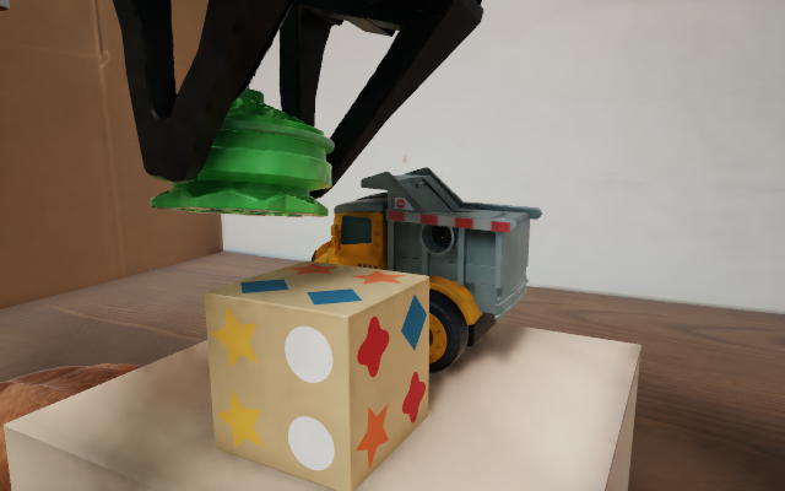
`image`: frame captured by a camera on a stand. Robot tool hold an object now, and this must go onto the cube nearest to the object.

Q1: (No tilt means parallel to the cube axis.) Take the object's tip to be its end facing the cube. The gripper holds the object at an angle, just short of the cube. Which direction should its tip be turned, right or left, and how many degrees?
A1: Right, 4 degrees
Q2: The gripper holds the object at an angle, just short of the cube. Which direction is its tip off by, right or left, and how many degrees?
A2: Left, 4 degrees
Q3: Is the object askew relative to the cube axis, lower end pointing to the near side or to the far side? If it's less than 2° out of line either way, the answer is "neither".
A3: Near side
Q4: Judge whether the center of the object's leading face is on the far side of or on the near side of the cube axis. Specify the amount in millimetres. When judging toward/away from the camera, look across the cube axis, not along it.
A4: Near side, 2.2 mm
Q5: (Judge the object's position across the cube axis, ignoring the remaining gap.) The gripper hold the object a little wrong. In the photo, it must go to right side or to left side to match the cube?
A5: Right side
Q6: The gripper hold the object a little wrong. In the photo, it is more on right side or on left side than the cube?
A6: Left side
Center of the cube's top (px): [323, 281]
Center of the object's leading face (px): [242, 213]
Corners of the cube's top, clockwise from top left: [201, 290], [306, 258], [430, 273], [347, 315]
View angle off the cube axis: 76°
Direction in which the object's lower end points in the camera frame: [-0.04, 1.00, 0.01]
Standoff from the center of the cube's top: 21.8 mm
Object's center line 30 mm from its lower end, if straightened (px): [236, 105]
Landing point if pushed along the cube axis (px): [245, 286]
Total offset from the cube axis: 22.8 mm
